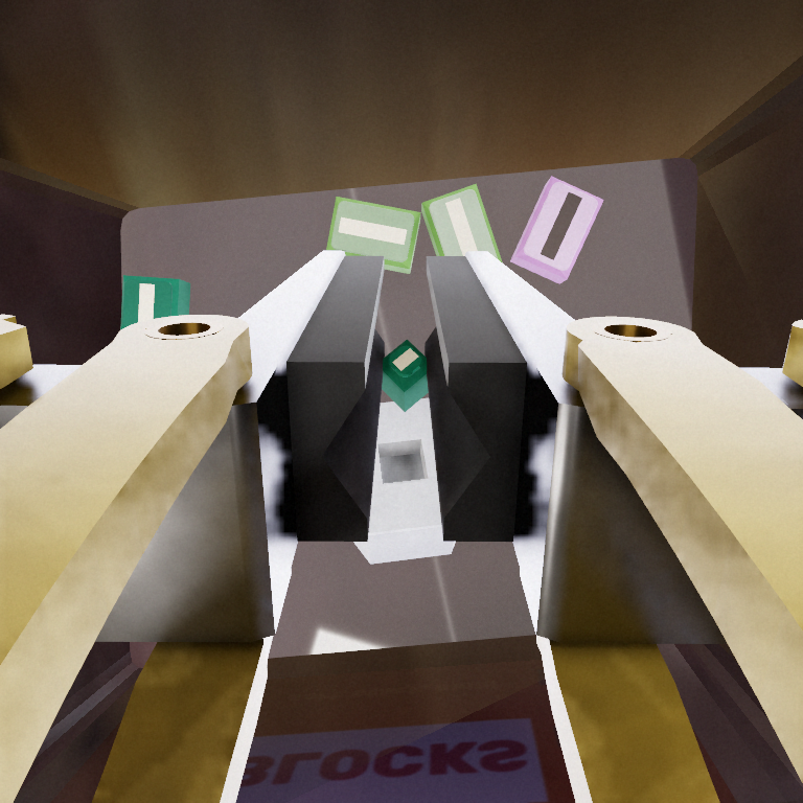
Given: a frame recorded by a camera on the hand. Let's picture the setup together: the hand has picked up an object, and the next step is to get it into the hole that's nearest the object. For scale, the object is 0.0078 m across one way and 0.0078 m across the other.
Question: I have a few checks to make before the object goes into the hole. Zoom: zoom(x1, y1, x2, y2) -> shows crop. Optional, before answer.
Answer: zoom(280, 320, 500, 540)
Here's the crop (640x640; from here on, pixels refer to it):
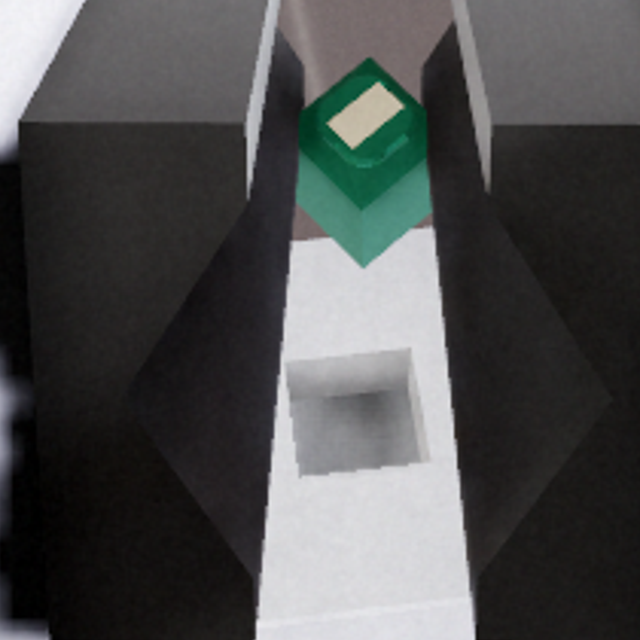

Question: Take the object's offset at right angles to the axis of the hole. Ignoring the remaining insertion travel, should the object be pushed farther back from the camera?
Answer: Yes.

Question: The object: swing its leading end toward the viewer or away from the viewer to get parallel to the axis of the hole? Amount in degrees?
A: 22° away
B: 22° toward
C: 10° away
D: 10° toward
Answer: D

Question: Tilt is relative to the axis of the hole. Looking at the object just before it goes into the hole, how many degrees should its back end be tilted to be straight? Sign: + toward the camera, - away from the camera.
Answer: -10°

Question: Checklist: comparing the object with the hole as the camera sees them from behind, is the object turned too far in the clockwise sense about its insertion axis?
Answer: No

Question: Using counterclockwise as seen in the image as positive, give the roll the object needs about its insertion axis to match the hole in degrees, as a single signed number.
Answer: -35

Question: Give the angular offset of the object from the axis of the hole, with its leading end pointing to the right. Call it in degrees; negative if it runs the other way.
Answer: +1

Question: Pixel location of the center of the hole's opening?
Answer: (356, 411)

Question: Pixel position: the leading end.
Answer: (366, 194)

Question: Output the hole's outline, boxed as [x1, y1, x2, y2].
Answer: [283, 347, 431, 477]

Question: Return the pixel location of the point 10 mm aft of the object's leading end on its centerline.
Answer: (365, 128)

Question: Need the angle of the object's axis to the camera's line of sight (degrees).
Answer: 25°

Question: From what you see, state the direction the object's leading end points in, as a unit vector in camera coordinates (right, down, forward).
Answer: [0.01, 0.40, 0.92]

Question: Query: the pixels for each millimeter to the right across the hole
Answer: 11.9

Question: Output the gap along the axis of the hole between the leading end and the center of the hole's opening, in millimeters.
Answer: 34.1 mm

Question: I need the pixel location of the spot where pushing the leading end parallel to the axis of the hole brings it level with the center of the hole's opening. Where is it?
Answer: (360, 429)

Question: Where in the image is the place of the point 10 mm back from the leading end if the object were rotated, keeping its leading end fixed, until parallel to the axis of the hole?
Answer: (369, 105)
